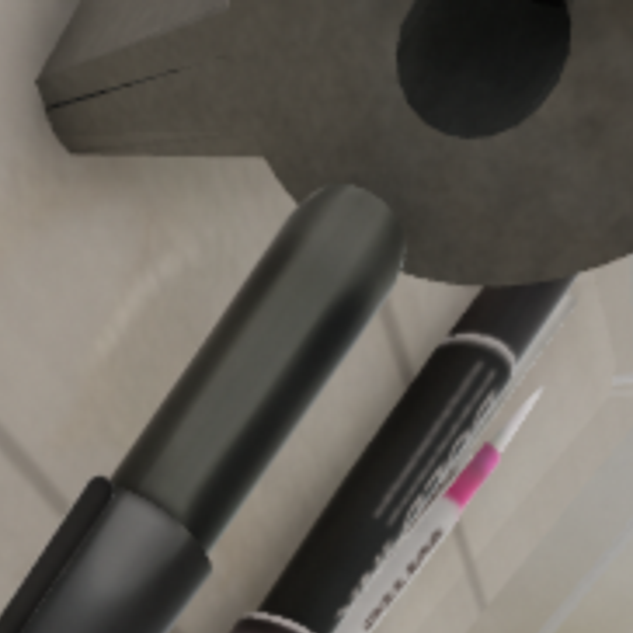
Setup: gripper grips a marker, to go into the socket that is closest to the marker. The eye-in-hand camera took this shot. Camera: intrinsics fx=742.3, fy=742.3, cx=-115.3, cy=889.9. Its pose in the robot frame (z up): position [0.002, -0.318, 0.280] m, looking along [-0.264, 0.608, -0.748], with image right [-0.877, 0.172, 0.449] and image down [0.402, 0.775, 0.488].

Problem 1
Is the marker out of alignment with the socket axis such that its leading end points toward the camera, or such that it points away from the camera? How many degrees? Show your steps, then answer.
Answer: If it were straight, the marker would be seen about 54° from end-on
It's seen about 59° from end-on
Its rear end leans 59 - 54 = 5° away from the camera, so its leading end points toward the camera
So: 5° toward
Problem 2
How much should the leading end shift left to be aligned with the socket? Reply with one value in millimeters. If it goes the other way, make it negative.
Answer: -0.1
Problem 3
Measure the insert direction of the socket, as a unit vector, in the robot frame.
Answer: [-0.75, -0.66, 0.00]
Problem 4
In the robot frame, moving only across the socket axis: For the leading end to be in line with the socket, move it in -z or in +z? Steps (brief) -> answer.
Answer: Move right ≈ 0.1 mm, along [-0.49, 0.56, 0.66]
Move away from the camera ≈ -7.2 mm, along [-0.44, 0.50, -0.75]
z: 0.1 × 0.66 + -7.2 × -0.75 = 5.5 mm
So: +z
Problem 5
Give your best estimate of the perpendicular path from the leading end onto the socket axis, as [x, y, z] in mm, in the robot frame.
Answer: [3.1, -3.5, 5.5]
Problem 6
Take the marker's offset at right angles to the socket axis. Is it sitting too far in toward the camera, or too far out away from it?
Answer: Too far out away from it
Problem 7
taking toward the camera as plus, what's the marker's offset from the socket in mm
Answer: -7.2 mm
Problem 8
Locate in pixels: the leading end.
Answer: [358, 226]
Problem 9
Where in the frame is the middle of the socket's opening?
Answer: [477, 53]
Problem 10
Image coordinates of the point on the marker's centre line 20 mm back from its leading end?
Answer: [220, 425]
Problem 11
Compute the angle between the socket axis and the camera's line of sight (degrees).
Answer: 48
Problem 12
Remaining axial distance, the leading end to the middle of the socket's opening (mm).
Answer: 9.6 mm
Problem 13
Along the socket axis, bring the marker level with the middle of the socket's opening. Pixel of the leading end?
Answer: [427, 125]
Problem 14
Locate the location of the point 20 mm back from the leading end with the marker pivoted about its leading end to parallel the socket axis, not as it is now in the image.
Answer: [226, 419]
